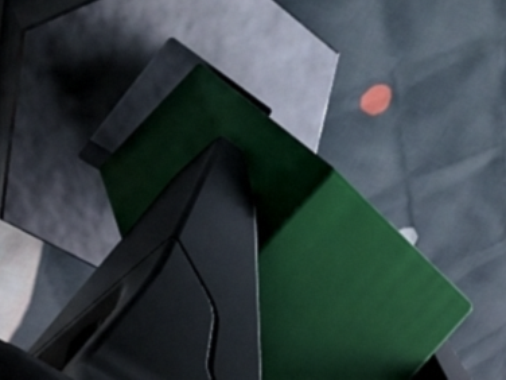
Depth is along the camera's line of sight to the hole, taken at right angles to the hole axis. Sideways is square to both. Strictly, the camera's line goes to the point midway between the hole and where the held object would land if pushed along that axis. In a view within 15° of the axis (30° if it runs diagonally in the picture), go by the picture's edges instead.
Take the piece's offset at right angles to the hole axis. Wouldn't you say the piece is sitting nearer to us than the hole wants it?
No
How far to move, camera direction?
3.8 mm toward the camera.
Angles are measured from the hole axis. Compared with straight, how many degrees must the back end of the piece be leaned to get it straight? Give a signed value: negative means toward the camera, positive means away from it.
+11.7°
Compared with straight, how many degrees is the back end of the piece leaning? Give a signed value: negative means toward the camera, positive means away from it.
-11.7°
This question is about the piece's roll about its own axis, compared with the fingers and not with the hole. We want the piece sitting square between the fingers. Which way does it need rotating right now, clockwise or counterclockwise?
It needs rotating counterclockwise, by 5.6°.
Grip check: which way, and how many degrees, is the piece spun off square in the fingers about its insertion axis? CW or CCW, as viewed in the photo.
CW 5.6°
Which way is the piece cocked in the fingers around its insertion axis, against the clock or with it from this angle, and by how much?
With the clock, 5.6°
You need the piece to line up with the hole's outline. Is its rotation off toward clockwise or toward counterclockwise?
It's off toward clockwise.
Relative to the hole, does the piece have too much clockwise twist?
Yes.
